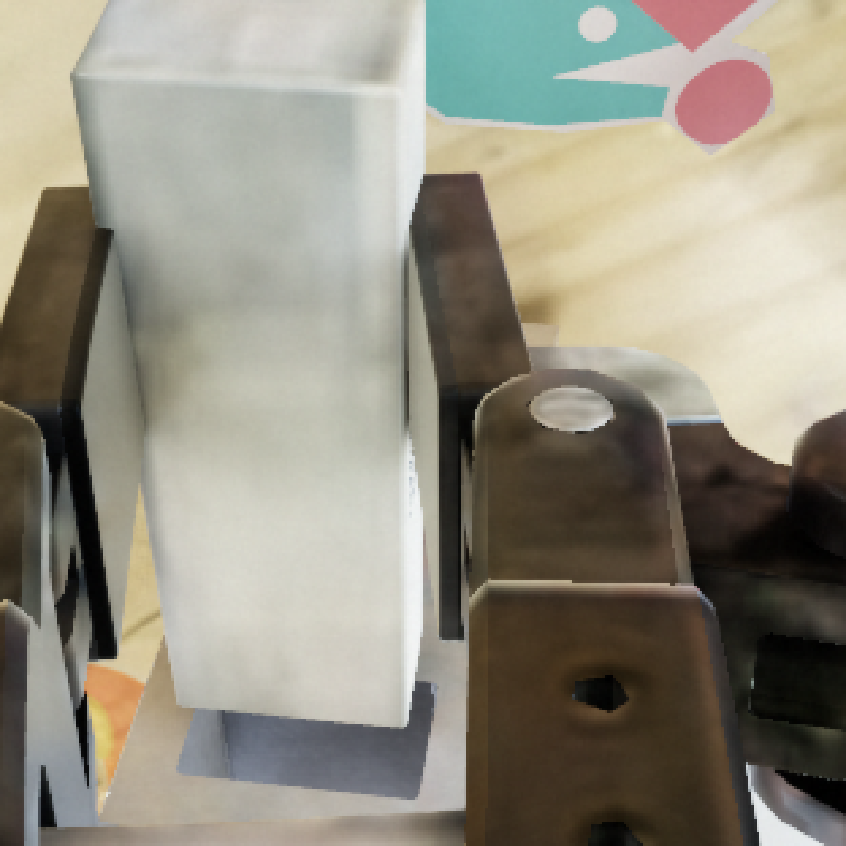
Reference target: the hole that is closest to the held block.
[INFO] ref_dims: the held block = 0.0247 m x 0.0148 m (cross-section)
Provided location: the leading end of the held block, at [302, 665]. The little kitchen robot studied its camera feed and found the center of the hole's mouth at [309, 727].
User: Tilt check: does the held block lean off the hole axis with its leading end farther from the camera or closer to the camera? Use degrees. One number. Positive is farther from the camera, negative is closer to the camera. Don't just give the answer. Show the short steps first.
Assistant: If it were straight, the held block would be seen about 42° from end-on
It's seen about 39° from end-on
Its rear end leans 42 - 39 = 3° closer to the camera, so its leading end points farther from the camera
Final answer: 3
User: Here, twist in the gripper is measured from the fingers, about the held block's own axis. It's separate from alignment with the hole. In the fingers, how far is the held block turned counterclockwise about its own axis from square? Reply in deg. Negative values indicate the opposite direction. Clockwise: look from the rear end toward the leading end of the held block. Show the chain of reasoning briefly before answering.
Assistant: Across its leading end, its midline runs from [190, 654] to [415, 675]
Square in the fingers, that would run from [188, 671] to [415, 658]
So it's rolled about 11° clockwise
Final answer: -11
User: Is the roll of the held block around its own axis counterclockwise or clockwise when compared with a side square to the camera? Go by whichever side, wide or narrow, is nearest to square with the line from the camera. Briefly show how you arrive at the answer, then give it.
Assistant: Across its leading end, its midline runs from [190, 654] to [415, 675]
Square to the camera, that would run from [188, 674] to [415, 655]
So it's rolled about 13° clockwise
Final answer: clockwise
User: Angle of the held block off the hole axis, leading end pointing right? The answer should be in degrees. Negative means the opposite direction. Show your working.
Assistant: Leading end at [302, 665]
50 mm back along its center line: [273, 297]
If it were straight, that would be at [263, 284]
The difference has a component of 8.7 px right
At about 11.57 px/mm, that's 8.7 / 11.57 = 0.8 mm
Its rear end leans asin(0.8 / 50) = 1° that way, so its leading end points left
Final answer: -1
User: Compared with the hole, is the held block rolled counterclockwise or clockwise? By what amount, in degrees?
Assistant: 2° counterclockwise
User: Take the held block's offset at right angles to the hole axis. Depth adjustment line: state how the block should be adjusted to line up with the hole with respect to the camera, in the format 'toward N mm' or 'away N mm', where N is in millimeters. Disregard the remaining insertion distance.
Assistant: toward 6.1 mm
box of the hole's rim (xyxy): [174, 659, 439, 800]
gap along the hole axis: 3.1 mm
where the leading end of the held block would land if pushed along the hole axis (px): [304, 683]
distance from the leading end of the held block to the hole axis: 6.1 mm
